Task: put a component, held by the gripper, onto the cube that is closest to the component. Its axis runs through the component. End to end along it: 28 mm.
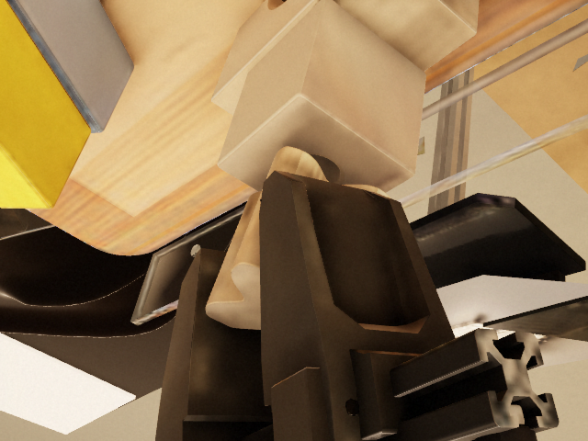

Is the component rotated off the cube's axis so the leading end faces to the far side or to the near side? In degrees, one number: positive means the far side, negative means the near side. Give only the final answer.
2
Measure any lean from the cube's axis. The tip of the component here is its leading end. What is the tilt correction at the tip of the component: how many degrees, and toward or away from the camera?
2° toward the camera
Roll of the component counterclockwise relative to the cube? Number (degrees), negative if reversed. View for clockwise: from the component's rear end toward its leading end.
14
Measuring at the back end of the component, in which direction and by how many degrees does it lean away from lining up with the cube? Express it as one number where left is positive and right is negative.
+4°
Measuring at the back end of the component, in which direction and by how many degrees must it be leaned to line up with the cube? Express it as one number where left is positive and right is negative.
-4°
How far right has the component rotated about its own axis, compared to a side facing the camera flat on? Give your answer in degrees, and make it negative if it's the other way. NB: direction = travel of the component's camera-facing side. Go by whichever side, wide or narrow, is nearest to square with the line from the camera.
13
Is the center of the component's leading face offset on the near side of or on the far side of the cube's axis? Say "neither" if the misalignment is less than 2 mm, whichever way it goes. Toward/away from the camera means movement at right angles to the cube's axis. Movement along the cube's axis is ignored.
far side
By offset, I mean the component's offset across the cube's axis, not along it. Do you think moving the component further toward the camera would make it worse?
No
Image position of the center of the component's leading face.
(316, 201)
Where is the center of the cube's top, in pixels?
(311, 171)
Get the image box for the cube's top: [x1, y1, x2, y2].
[213, 93, 418, 232]
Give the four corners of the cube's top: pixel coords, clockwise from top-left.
(213, 166), (298, 93), (418, 176), (322, 232)
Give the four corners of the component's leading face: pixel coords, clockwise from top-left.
(284, 140), (397, 196), (343, 253), (243, 205)
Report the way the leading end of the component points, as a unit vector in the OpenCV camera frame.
[0.25, -0.76, 0.60]
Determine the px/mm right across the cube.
5.0
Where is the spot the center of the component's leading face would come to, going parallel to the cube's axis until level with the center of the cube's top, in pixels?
(319, 187)
